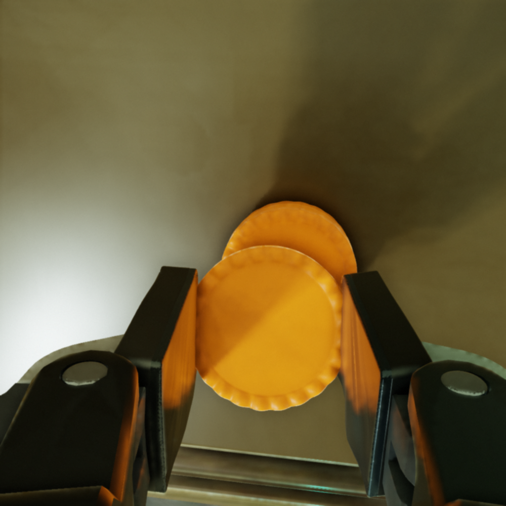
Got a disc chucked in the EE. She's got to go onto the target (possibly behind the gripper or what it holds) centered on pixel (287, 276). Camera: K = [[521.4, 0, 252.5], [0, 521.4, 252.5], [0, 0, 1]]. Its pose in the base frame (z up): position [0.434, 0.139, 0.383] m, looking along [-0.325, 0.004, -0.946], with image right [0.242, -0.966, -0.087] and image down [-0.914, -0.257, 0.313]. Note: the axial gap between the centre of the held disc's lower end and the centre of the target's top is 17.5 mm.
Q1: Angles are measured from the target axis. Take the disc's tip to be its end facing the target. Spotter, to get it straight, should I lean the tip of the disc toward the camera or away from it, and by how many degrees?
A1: Toward the camera, 14.6°
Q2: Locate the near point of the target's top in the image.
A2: [295, 209]
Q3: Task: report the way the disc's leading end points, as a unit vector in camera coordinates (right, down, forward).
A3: [0.02, -0.07, 1.00]
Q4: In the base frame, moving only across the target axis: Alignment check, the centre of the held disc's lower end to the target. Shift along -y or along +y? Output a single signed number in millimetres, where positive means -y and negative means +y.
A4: 2.6
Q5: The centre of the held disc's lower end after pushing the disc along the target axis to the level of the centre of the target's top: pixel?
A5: [272, 290]
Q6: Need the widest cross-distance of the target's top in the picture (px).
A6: 138
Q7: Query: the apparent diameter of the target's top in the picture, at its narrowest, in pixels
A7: 127
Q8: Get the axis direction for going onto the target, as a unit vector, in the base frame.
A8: [0.00, 0.00, -1.00]
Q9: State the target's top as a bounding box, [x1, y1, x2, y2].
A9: [220, 209, 357, 338]
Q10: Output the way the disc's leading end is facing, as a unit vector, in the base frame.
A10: [-0.26, 0.01, -0.97]
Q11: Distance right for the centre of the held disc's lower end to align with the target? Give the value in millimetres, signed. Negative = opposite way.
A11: 3.3
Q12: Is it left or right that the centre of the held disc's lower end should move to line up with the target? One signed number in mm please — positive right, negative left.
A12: 3.3
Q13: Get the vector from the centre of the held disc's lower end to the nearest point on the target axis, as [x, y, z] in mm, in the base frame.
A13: [4.4, -2.6, 0.0]
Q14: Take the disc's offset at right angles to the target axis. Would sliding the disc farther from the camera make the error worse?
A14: Yes
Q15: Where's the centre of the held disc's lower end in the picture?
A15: [267, 323]
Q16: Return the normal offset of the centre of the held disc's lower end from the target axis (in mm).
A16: 5.1
